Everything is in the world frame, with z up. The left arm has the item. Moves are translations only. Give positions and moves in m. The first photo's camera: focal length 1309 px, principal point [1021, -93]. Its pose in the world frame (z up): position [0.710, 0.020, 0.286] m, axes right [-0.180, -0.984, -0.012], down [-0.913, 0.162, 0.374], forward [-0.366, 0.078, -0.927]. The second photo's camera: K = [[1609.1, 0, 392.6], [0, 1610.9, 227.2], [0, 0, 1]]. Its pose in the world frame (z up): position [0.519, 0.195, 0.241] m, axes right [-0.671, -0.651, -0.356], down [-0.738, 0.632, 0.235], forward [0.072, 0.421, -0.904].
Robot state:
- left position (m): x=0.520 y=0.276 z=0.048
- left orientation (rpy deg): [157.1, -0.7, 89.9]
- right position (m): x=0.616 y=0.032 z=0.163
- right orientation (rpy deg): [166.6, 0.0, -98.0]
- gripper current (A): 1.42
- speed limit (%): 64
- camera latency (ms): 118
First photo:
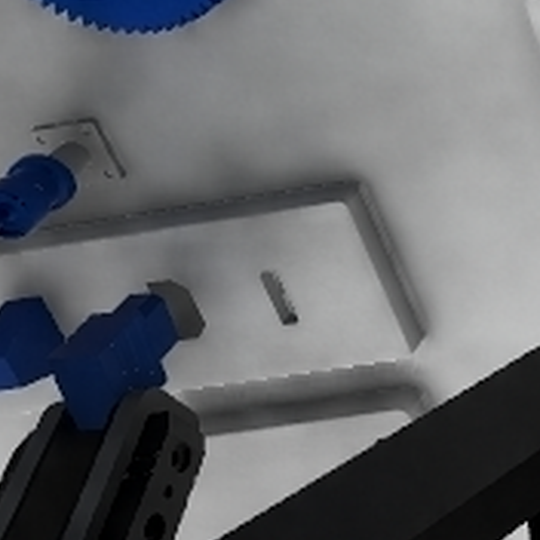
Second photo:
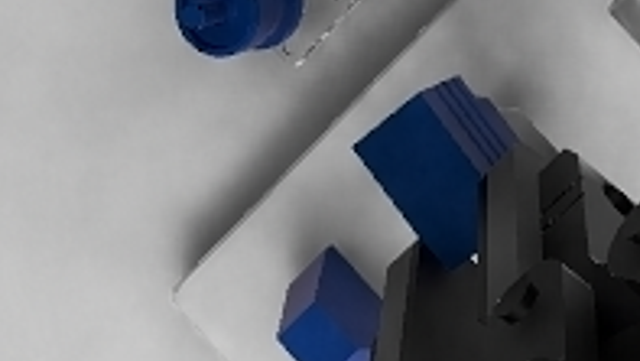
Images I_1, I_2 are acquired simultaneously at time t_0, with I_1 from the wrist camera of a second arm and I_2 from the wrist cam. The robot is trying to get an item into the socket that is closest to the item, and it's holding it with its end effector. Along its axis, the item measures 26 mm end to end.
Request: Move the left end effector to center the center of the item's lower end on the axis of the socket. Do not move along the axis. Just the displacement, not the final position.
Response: x=-0.004 y=0.001 z=0.000
